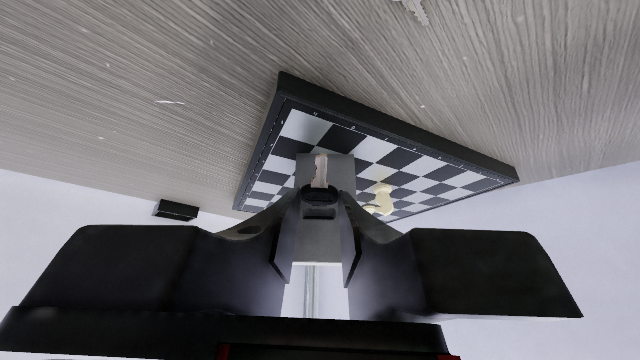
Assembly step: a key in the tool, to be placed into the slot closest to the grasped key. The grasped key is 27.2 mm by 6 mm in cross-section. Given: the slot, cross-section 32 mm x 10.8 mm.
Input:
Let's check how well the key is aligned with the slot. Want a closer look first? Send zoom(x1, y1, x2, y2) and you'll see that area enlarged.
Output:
zoom(250, 130, 370, 250)
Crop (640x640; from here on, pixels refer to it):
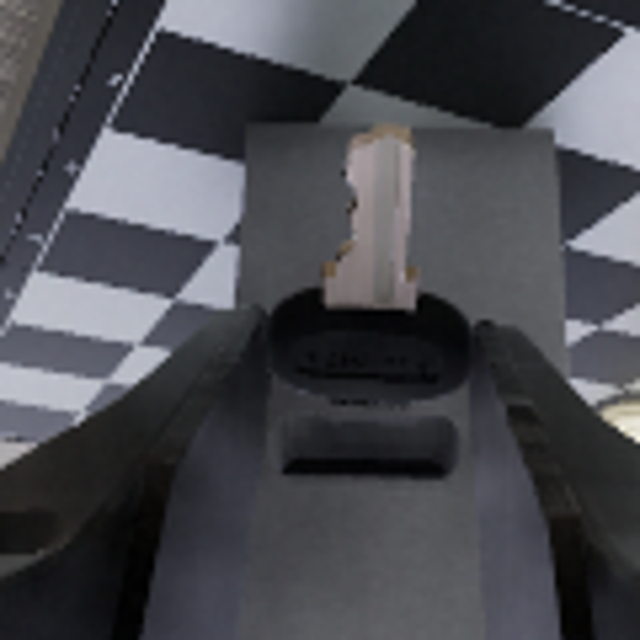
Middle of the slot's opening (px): [363, 445]
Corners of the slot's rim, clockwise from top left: [269, 412], [459, 416], [460, 478], [265, 474]
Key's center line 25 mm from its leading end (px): [369, 313]
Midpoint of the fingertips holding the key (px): [369, 306]
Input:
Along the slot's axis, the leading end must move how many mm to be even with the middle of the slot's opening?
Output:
Unclear at this size: about 28 to 48 mm. A closer look would settle it.
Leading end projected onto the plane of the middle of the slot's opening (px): [366, 456]
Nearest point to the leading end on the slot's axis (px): [364, 375]
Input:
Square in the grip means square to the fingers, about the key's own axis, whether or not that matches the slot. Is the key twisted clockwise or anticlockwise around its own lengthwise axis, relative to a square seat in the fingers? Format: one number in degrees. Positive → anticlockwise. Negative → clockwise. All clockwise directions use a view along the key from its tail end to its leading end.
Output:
-2
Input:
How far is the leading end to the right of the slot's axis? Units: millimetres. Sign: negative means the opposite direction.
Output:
0.5
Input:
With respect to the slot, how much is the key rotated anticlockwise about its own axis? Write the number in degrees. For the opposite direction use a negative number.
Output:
-2
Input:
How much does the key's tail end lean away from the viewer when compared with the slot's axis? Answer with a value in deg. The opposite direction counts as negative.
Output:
1
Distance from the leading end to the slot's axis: 2.0 mm
